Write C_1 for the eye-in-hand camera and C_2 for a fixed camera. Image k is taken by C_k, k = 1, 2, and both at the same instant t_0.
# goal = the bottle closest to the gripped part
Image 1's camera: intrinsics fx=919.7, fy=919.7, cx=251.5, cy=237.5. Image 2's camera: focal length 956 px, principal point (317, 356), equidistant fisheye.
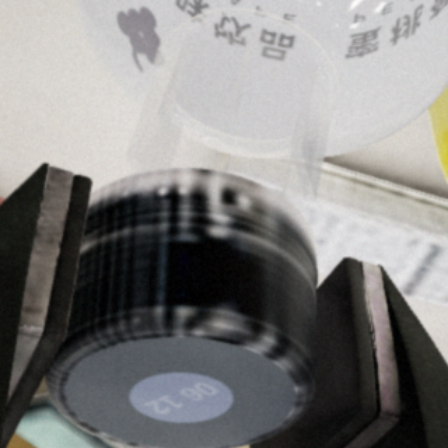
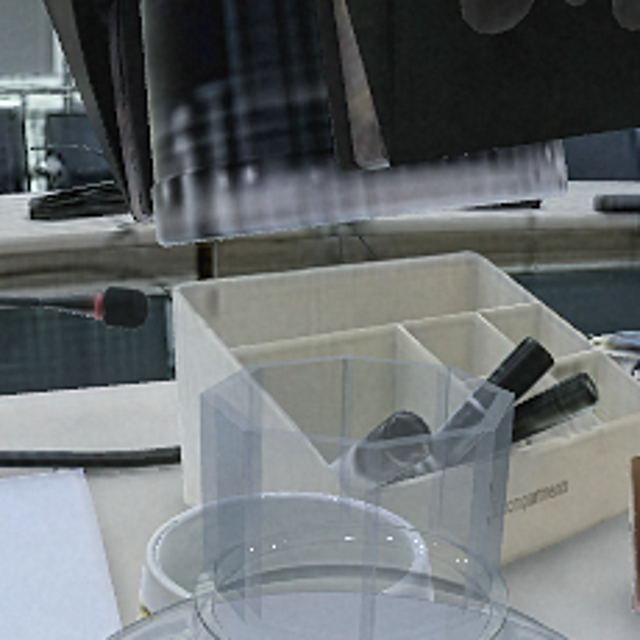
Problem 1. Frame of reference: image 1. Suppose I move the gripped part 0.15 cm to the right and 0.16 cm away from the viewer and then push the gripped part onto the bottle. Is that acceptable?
No. Tilt the gripped part's back end 10° to the left, pivoting on its leading end. Then make that move, and push it straight on.
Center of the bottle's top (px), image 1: (219, 179)
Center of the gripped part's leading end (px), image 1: (187, 252)
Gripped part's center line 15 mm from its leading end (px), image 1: (182, 357)
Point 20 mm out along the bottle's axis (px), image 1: (187, 297)
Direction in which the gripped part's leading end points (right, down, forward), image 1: [-0.01, -0.78, 0.62]
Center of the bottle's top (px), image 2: (360, 393)
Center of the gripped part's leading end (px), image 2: (363, 219)
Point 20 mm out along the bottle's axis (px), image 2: (364, 149)
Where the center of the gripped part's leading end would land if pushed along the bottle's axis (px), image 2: (360, 400)
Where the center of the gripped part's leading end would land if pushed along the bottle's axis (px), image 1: (211, 168)

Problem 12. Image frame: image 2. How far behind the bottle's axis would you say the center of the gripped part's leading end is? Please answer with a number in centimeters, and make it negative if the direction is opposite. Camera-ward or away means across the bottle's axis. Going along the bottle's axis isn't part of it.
-0.21

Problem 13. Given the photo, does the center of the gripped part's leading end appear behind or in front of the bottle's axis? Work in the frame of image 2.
In front
